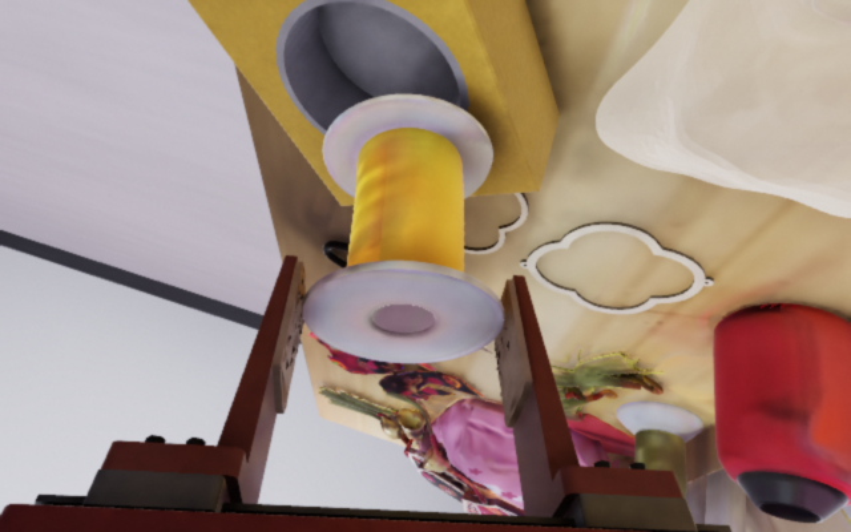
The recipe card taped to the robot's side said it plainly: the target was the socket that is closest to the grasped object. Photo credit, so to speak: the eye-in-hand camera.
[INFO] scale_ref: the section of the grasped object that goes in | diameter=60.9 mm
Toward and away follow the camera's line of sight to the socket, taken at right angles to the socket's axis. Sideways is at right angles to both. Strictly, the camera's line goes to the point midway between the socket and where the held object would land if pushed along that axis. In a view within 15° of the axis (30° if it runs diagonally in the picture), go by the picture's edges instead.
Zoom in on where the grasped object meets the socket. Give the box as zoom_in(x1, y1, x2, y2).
zoom_in(90, 0, 600, 510)
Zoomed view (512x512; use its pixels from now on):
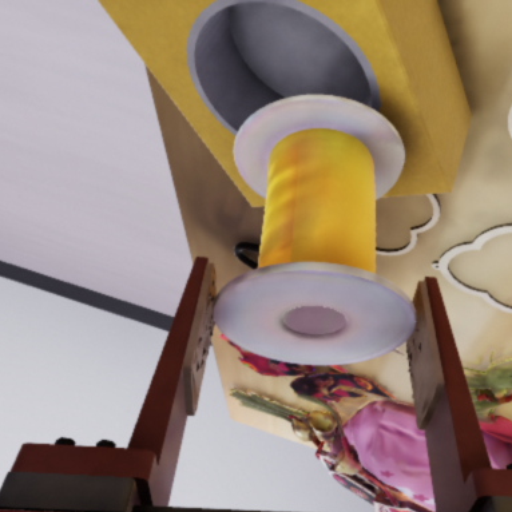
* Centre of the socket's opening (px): [281, 90]
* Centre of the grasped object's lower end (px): [319, 158]
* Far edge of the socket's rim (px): [258, 145]
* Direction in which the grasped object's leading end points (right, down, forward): [0.03, -0.85, 0.52]
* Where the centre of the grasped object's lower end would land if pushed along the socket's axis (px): [331, 130]
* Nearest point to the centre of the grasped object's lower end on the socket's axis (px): [266, 117]
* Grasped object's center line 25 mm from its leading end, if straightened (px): [295, 210]
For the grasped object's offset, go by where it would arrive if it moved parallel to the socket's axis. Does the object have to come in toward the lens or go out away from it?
in
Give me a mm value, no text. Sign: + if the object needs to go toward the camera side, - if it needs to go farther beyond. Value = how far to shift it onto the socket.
6
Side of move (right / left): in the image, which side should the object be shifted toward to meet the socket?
Left
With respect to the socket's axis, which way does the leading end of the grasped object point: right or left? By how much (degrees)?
15° left
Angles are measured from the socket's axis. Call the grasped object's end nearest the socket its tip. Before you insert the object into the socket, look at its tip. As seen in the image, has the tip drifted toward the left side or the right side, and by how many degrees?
The left side, 15 degrees
